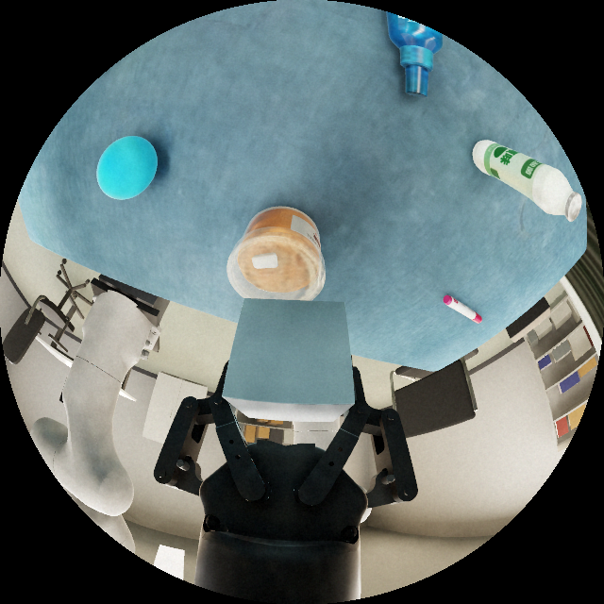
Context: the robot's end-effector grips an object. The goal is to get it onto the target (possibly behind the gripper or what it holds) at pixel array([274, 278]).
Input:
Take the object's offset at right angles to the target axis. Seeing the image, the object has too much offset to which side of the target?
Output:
The right
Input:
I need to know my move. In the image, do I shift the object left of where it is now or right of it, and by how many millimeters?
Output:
Left of it, 20.5 mm
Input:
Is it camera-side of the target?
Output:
No.
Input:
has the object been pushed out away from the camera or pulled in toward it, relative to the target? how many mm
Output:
pushed out away from the camera, 18.1 mm
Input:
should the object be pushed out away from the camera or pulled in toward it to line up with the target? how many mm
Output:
pulled in toward the camera, 18.1 mm
